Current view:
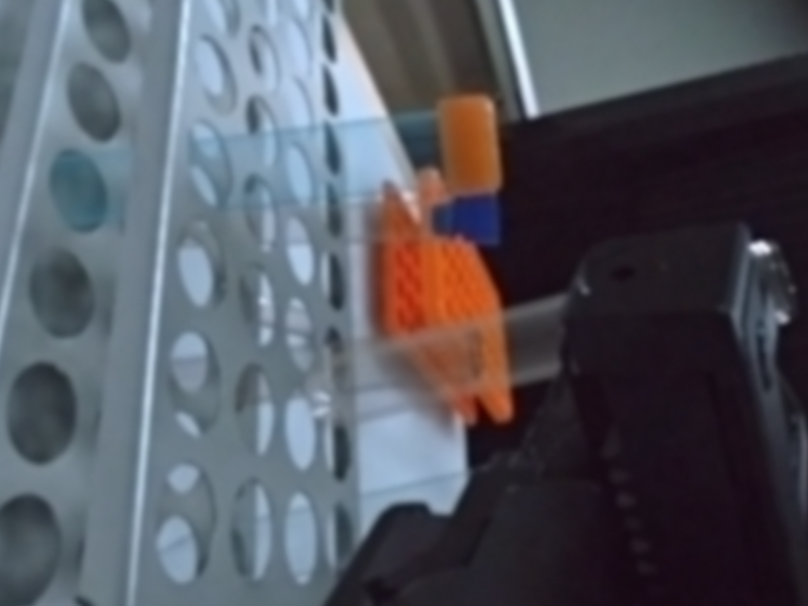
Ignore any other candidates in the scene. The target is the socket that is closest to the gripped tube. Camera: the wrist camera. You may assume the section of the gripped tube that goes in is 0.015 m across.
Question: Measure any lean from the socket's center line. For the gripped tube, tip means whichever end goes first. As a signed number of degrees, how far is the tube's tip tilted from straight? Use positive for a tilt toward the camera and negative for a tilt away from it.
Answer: -4°
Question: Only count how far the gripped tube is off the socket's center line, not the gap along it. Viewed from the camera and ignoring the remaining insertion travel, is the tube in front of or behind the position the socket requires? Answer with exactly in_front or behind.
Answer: behind
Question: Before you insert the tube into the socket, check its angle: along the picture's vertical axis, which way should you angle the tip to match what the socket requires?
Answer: Up
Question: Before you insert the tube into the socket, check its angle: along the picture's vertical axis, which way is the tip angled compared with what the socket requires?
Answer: Down
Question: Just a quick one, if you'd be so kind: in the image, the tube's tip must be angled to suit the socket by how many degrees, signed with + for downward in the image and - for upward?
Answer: -3°
